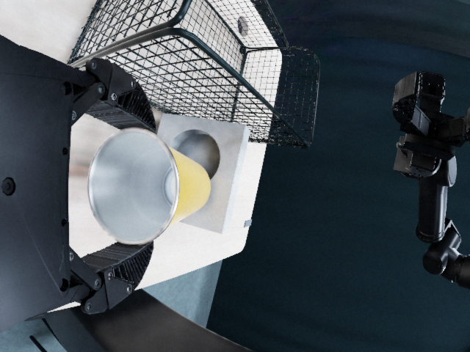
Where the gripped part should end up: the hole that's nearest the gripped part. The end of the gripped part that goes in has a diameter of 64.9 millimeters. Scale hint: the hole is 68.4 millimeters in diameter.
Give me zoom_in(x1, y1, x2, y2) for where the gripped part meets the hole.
zoom_in(70, 50, 270, 250)
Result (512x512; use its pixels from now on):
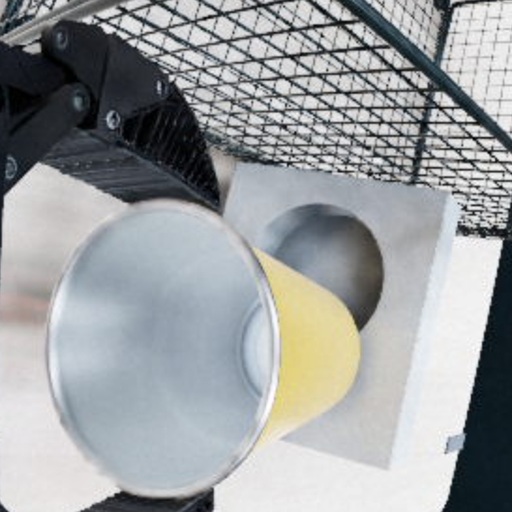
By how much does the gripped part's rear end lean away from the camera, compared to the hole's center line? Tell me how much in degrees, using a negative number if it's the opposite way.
0.3
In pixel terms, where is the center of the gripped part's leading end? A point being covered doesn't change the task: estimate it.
[297, 350]
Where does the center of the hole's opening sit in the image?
[311, 276]
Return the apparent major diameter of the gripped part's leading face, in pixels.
132
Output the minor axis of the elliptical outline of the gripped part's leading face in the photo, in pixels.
120
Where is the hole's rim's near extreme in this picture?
[383, 286]
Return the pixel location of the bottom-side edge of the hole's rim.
[299, 351]
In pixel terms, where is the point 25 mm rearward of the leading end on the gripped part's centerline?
[273, 349]
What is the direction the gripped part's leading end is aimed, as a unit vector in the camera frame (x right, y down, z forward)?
[0.20, 0.05, 0.98]
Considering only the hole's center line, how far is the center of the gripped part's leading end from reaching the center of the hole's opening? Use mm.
2.7 mm
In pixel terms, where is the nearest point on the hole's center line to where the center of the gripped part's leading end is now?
[309, 276]
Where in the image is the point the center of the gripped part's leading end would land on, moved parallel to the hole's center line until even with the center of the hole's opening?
[299, 350]
